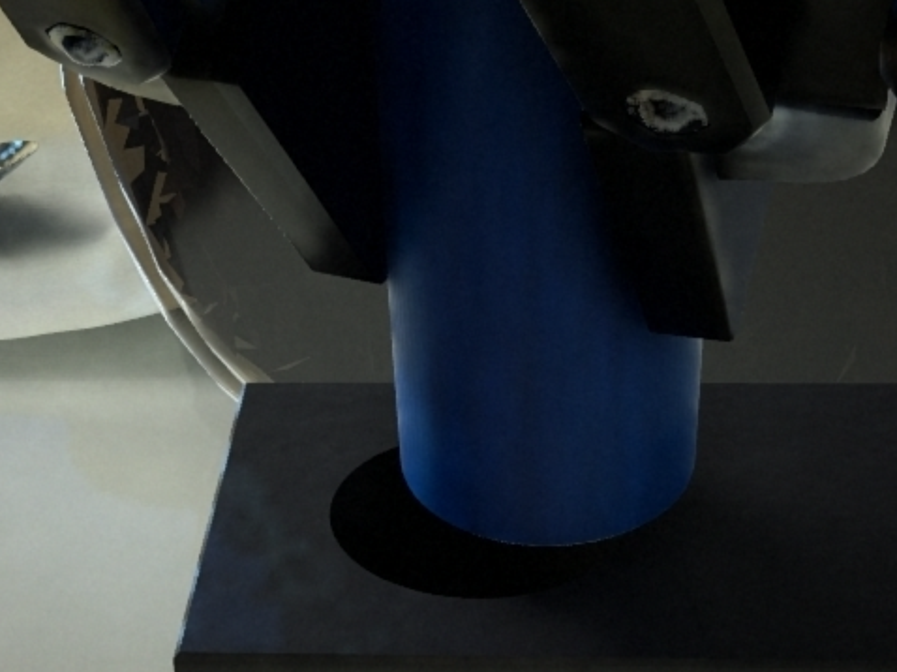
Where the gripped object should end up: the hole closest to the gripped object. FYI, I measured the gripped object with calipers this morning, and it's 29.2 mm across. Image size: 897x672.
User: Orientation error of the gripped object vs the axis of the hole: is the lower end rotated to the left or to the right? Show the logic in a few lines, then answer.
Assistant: Lower end at (546, 457)
30 mm back along its center line: (545, 181)
If it were straight, that would be at (556, 171)
The difference has a component of 10.6 px to the left
At about 11.3 px/mm, that's 10.6 / 11.3 = 0.9 mm
Its rear end leans asin(0.9 / 30) = 2° that way, so its lower end points to the right
Answer: Right
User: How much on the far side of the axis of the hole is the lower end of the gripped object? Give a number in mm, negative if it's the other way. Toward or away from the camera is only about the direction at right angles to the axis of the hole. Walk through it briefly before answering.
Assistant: Lower end at (546, 457), hole at (477, 509)
Gap along the axis ≈ 7.8 mm
Pushed straight in, it lands at (543, 522)
Its miss has a component of 11.1 px nearer to the camera
Scale that way ≈ 5.36 px/mm
Offset = 11.1 / 5.36 = 2.1 mm
Answer: -2.1
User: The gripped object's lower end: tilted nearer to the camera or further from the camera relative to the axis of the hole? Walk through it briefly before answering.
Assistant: Lower end at (546, 457)
30 mm back along its center line: (545, 181)
If it were straight, that would be at (556, 171)
The difference has a component of 9.4 px nearer to the camera
At about 4.3 px/mm, that's 9.4 / 4.3 = 2.2 mm
Its rear end leans asin(2.2 / 30) = 4° that way, so its lower end points further from the camera
Answer: Further
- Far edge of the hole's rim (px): (481, 433)
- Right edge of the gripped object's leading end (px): (694, 456)
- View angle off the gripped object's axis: 54°
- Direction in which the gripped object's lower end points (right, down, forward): [0.07, 0.78, 0.62]
